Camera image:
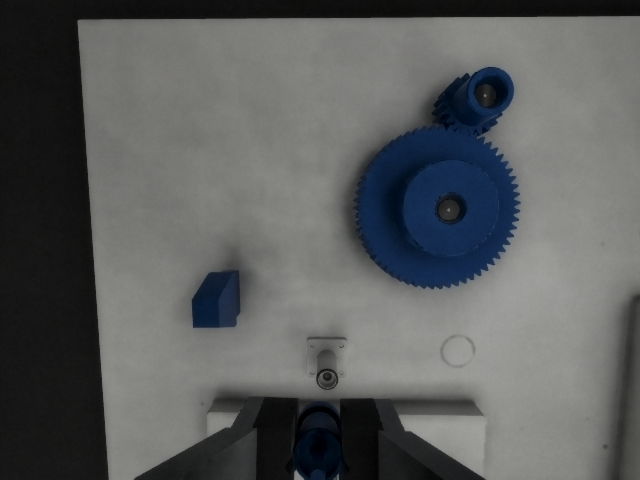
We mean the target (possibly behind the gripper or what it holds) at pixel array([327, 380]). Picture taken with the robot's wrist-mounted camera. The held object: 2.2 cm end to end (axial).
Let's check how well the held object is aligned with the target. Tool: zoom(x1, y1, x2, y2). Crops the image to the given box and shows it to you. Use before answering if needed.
zoom(230, 280, 430, 480)
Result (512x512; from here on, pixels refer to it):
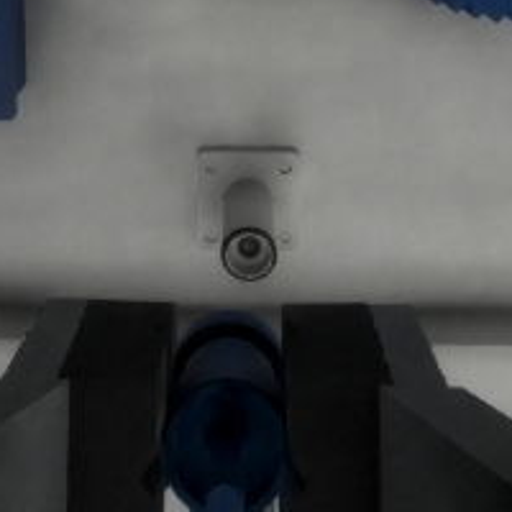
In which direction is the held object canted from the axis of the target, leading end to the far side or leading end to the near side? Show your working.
If it were straight, the held object would be seen about 39° from end-on
It's seen about 27° from end-on
Its tail end leans 39 - 27 = 12° to the near side, so its leading end points to the far side
Answer: Far side
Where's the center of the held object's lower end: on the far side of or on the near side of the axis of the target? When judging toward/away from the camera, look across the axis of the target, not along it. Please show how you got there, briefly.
Leading end at [229, 370], target at [249, 256]
Gap along the axis ≈ 17.3 mm
Pushed straight on, it lands at [231, 281]
Its miss has a component of 25.5 px to the far side
Scale that way ≈ 6.44 px/mm
Offset = 25.5 / 6.44 = 4.0 mm
Answer: Far side
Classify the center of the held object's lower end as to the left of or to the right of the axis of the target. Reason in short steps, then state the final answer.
Leading end at [229, 370], target at [249, 256]
Gap along the axis ≈ 17.3 mm
Pushed straight on, it lands at [231, 281]
Its miss has a component of 18.0 px left
Scale that way ≈ 6.77 px/mm
Offset = 18.0 / 6.77 = 2.7 mm
Answer: Left
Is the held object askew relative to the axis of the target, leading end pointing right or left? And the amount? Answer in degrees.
Right, 1°
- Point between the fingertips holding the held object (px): [229, 357]
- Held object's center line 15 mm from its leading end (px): [225, 450]
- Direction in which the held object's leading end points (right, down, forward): [0.02, 0.13, 0.99]
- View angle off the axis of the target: 32°
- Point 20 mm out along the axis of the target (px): [251, 356]
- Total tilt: 13°
